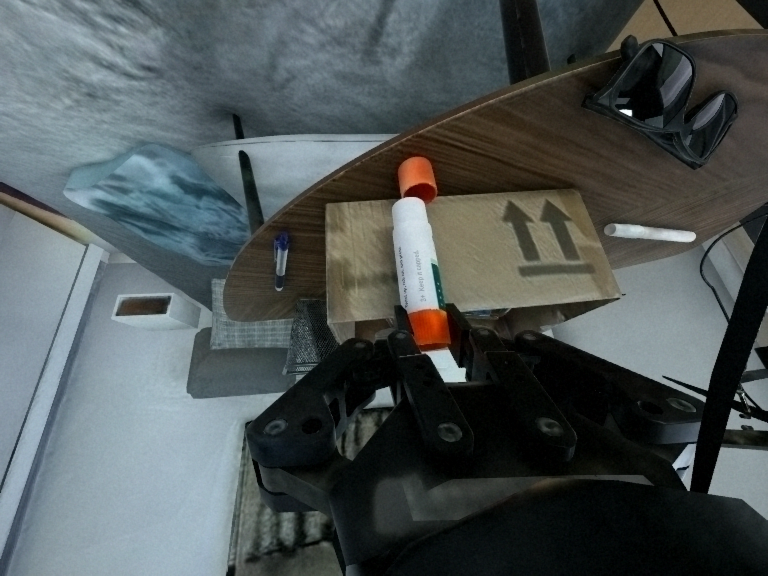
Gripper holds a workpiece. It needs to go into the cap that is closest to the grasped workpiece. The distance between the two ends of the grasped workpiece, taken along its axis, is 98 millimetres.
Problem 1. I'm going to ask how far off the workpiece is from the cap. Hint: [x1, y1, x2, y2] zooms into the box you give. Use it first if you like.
[300, 150, 470, 320]
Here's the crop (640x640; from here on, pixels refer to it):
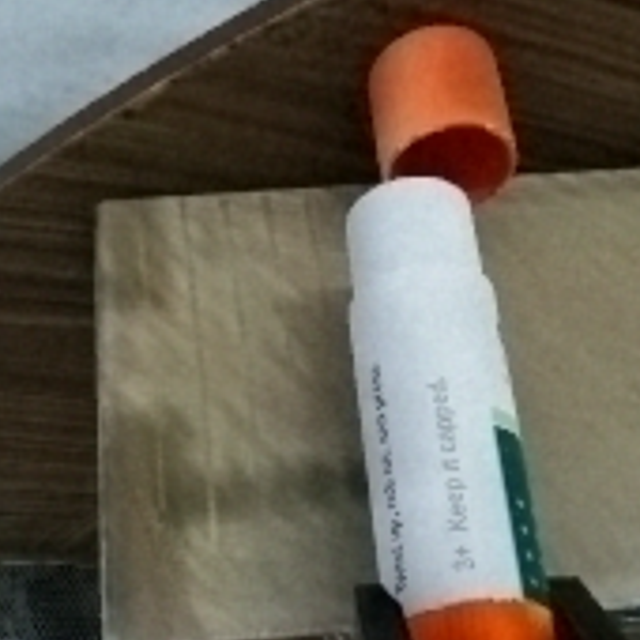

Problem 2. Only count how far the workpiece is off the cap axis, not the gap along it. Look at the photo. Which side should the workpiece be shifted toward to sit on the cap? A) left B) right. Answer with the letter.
B

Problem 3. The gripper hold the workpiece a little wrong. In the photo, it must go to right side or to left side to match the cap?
Right side

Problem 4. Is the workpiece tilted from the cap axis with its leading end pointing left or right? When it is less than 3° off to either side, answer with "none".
none

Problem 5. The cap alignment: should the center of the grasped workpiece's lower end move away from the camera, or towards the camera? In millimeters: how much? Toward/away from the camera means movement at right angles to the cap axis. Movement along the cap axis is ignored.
3.7 mm away

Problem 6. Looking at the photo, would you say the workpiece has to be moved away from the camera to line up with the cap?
Yes
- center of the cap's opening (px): (449, 172)
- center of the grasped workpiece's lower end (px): (408, 219)
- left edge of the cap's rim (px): (388, 186)
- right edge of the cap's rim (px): (511, 157)
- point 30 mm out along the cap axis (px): (474, 302)
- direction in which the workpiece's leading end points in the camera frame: [-0.09, -0.92, 0.38]
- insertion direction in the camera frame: [-0.11, -0.92, 0.37]
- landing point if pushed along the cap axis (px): (399, 170)
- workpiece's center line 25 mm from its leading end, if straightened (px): (427, 333)
